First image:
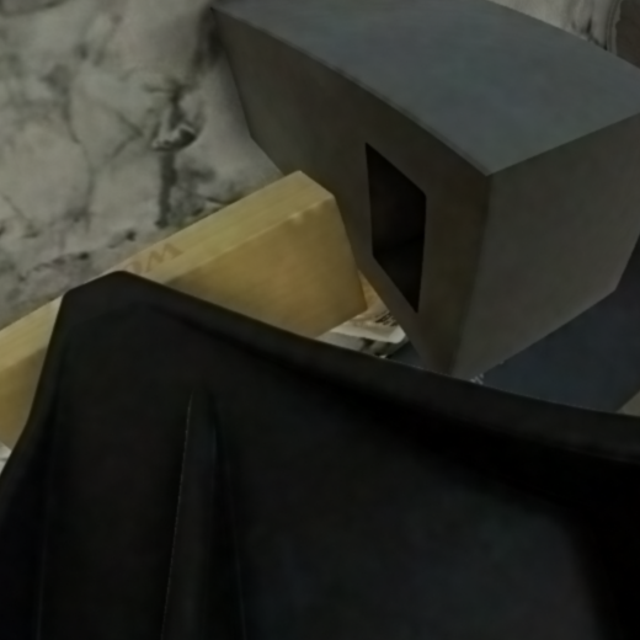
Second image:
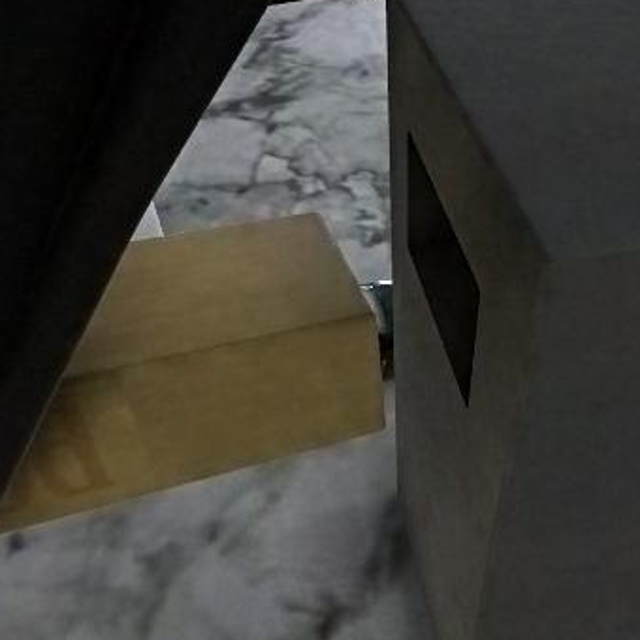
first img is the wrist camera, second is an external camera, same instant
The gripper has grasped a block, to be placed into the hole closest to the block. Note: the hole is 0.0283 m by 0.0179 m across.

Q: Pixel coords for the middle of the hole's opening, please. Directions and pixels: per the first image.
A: (395, 230)
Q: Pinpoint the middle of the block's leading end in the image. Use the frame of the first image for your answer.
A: (336, 239)
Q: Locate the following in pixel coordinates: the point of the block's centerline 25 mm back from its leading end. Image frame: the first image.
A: (215, 302)
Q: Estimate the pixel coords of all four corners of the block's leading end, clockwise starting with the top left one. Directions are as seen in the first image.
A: (299, 168), (334, 194), (369, 310), (336, 273)
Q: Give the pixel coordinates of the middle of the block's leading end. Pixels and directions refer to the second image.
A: (351, 312)
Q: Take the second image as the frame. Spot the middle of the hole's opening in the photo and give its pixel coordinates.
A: (436, 263)
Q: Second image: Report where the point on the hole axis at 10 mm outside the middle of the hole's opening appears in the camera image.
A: (346, 277)
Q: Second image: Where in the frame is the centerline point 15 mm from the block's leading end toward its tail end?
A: (211, 341)
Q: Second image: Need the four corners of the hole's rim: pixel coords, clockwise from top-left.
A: (407, 126), (480, 290), (467, 412), (407, 246)
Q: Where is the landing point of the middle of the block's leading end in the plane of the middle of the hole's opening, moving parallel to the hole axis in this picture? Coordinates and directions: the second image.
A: (437, 298)
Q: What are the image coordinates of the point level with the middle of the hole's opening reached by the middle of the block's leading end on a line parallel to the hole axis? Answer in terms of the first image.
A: (382, 220)
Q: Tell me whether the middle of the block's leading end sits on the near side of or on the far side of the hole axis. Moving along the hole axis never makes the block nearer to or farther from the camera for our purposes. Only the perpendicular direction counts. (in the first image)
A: Far side
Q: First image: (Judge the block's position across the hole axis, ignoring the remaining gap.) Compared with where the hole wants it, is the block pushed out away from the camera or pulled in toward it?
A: Pushed out
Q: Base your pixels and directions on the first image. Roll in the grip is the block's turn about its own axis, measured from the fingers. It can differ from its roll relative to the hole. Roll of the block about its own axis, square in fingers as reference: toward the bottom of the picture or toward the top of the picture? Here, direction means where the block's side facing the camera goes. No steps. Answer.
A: Up
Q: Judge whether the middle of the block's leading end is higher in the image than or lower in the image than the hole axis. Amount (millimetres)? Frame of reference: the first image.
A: 2.6 mm higher
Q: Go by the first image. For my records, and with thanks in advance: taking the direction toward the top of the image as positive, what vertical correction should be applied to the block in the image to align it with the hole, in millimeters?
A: -2.6 mm
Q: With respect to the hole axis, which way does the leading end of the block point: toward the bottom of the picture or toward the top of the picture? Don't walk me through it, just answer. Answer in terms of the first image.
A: Up
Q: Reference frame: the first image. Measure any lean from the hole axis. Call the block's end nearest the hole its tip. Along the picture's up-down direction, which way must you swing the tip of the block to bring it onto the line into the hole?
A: Downward
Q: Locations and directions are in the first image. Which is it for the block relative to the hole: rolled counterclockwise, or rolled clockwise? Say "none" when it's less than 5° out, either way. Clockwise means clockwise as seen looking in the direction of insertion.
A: Counterclockwise
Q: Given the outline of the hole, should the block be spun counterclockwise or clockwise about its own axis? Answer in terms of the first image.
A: Clockwise
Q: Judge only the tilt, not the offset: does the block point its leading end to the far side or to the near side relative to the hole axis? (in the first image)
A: Near side
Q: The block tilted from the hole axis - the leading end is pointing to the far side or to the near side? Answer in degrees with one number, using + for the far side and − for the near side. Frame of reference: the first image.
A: -3
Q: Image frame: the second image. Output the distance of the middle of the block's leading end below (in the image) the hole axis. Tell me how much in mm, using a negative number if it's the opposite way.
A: +3.9
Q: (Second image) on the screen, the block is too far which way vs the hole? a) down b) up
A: a
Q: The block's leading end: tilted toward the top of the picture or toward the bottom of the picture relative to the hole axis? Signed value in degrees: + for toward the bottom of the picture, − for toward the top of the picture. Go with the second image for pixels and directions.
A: -3
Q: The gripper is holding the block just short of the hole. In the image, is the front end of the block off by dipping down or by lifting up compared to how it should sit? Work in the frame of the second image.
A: up
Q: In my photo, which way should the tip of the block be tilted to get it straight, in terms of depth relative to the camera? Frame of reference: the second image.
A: Toward the camera
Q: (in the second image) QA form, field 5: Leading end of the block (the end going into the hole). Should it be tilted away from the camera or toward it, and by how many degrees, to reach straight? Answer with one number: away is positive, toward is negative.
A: -5°
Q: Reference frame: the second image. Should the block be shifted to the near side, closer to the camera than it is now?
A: Yes
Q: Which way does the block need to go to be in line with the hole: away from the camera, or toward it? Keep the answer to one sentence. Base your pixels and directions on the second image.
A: It needs to go toward the camera.
